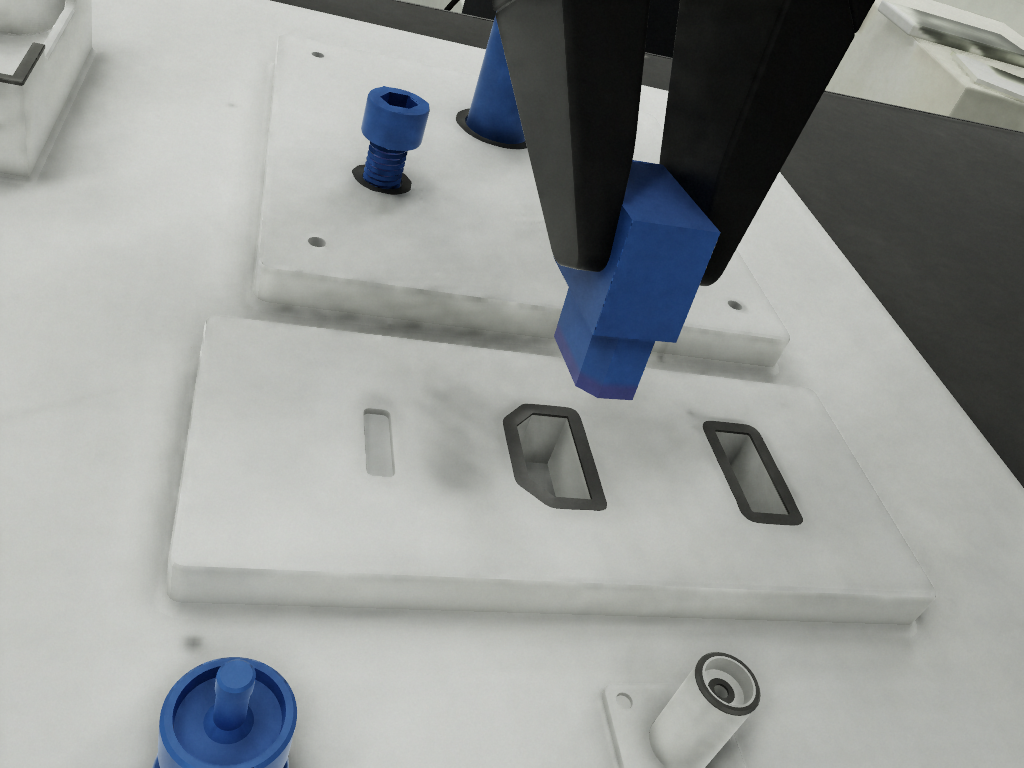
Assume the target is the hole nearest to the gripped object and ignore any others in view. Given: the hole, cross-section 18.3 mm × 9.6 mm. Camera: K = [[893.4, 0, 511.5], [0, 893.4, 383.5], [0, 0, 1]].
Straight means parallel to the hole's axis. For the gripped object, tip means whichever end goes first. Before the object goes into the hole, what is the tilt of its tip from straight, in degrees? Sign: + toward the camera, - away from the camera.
+4°
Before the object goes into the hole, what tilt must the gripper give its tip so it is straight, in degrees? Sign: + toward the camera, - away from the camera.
-4°
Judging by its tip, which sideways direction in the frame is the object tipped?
Right
